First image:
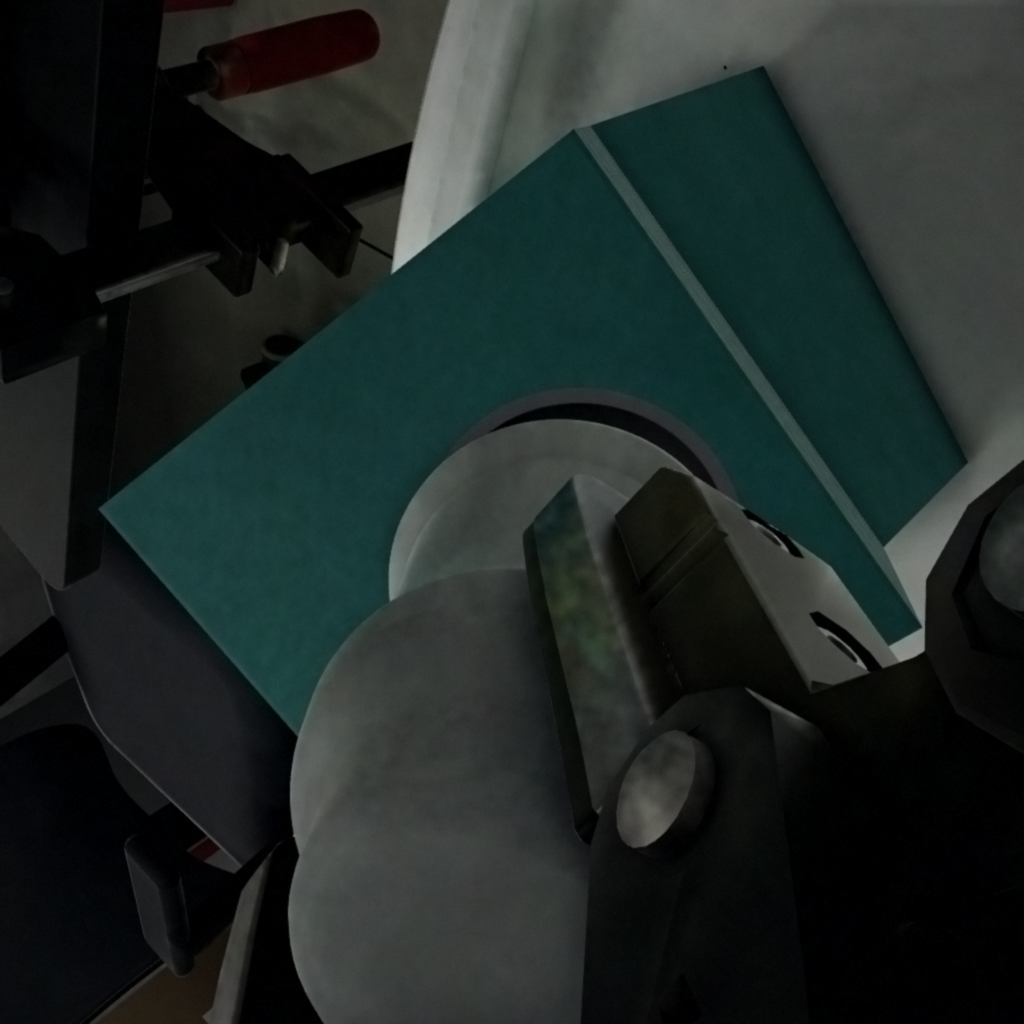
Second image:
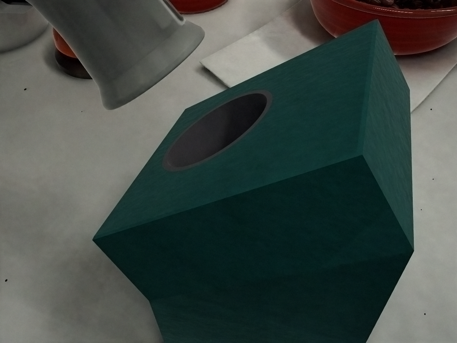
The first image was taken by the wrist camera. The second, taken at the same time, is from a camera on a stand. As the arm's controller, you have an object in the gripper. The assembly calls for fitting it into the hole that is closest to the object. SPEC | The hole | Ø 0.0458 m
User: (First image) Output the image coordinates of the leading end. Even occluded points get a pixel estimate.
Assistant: [563, 588]

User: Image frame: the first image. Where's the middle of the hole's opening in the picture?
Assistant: [580, 544]

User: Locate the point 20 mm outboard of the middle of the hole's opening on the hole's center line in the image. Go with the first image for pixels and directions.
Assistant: [569, 598]

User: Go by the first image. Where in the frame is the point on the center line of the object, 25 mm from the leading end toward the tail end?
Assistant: [543, 674]

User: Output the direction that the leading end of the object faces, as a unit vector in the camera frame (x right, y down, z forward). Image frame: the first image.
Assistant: [0.13, -0.30, 0.95]

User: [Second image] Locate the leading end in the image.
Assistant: [155, 71]

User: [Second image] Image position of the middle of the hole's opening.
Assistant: [215, 128]

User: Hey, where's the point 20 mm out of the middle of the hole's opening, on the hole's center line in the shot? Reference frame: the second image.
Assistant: [186, 86]

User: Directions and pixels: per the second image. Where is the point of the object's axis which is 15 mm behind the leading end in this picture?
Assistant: [128, 36]

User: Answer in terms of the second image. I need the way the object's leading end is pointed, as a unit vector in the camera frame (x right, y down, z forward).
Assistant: [0.57, 0.72, 0.40]

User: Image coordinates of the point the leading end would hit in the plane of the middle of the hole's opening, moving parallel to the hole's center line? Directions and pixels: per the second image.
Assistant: [203, 139]

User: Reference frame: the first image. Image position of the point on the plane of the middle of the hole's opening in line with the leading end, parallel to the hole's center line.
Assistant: [581, 505]

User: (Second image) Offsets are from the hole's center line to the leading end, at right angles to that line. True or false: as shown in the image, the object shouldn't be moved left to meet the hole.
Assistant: True

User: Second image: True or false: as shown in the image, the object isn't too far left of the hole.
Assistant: False

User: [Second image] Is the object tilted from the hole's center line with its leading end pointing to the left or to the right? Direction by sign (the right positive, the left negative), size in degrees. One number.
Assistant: 3

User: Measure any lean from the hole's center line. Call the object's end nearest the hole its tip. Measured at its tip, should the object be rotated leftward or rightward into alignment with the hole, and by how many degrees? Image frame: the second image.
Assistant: Leftward, 3°

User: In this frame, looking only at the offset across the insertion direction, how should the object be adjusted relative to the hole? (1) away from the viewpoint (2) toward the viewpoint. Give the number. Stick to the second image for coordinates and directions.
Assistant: 1

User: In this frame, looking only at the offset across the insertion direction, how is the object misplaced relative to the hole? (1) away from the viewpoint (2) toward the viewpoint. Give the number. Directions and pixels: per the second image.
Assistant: 2
